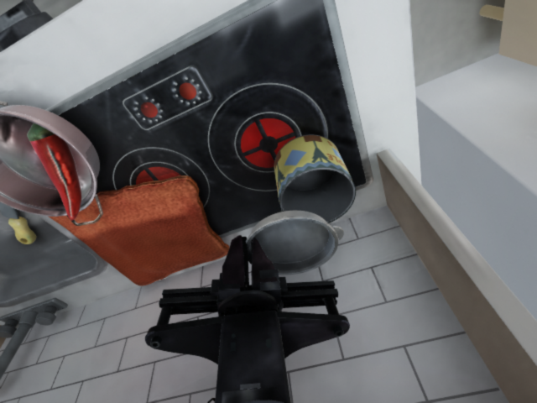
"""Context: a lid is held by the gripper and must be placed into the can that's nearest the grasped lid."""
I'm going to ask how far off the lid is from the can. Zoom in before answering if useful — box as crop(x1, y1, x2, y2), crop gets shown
crop(80, 100, 340, 360)
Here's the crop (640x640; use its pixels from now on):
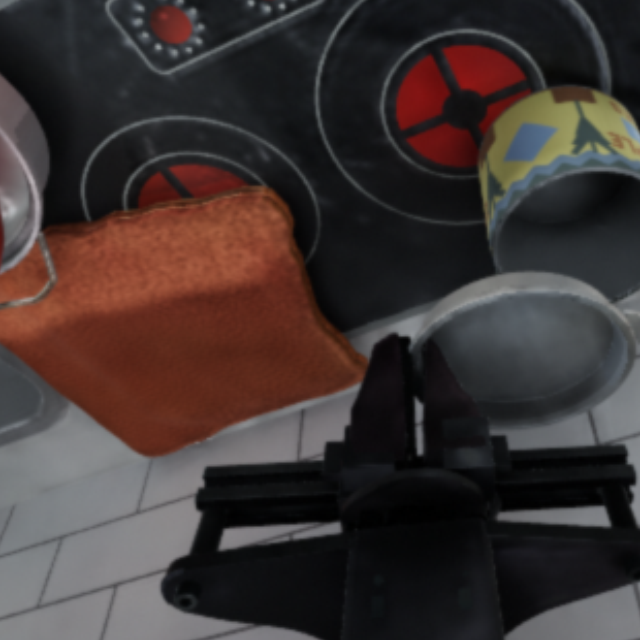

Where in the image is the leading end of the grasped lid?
(516, 340)

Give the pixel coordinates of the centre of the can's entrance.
(585, 244)

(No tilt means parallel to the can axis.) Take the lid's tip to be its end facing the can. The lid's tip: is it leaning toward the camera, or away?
toward

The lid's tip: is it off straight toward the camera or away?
Toward, by 3°.

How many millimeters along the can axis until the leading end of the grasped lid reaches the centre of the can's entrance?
39.8 mm

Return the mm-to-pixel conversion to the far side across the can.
2.2

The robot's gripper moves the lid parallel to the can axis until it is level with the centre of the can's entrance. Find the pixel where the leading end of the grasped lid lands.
(502, 250)

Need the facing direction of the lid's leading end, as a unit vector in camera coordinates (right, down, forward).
[-0.07, -0.69, 0.72]

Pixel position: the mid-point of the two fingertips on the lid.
(415, 367)

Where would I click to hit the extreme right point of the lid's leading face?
(616, 320)

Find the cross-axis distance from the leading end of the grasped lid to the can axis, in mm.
27.7
